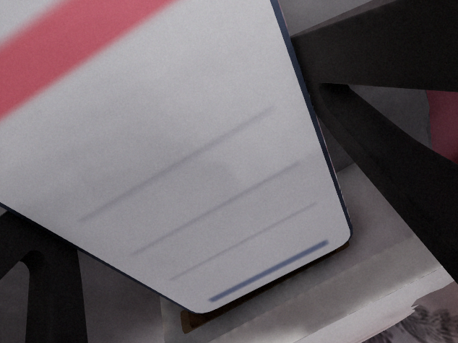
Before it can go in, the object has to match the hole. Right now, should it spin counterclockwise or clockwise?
counterclockwise

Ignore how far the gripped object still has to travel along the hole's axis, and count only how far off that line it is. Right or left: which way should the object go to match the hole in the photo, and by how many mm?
Left, 8 mm

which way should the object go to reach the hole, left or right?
left
